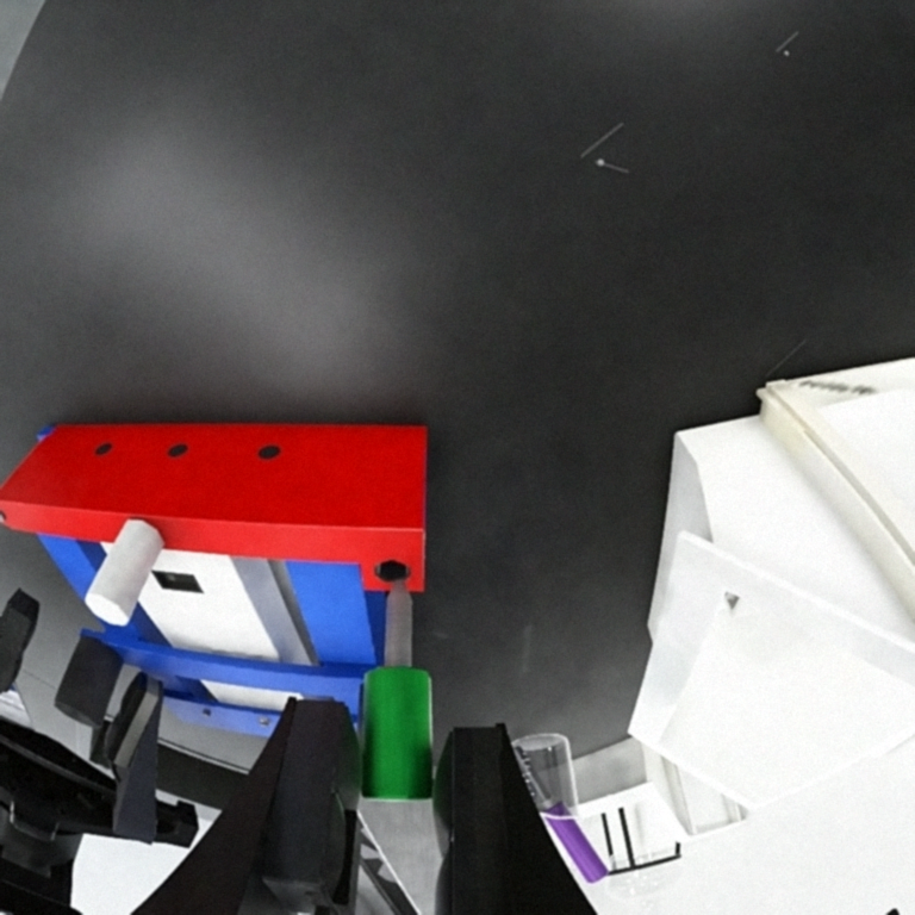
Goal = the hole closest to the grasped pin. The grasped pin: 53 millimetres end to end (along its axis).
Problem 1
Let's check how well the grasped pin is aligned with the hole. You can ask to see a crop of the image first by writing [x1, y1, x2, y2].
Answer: [300, 510, 500, 710]
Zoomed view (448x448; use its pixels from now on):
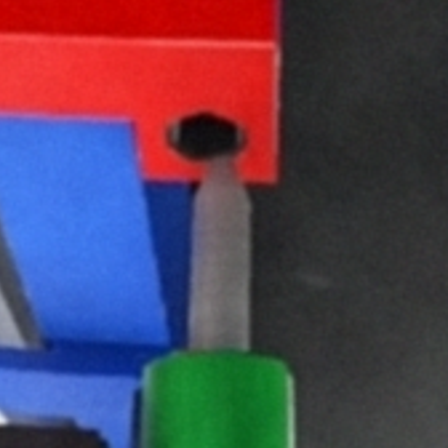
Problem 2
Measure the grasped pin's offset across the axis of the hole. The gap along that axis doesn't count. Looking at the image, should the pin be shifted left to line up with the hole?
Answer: Yes
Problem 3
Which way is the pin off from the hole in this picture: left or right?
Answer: right
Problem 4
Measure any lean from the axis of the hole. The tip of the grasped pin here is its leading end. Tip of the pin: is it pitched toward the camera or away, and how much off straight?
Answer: Toward, 9°
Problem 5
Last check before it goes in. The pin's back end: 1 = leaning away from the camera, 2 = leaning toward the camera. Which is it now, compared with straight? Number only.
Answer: 1
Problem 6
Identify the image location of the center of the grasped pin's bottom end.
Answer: (222, 162)
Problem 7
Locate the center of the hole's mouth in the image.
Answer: (205, 140)
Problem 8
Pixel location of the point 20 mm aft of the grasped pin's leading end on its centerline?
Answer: (219, 331)
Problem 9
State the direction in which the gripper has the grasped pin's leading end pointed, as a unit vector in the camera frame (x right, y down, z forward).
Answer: [-0.04, -0.72, 0.69]
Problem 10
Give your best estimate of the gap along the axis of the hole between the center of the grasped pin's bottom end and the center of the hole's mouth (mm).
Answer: 3.1
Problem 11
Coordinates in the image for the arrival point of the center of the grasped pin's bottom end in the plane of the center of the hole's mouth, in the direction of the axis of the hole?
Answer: (224, 140)
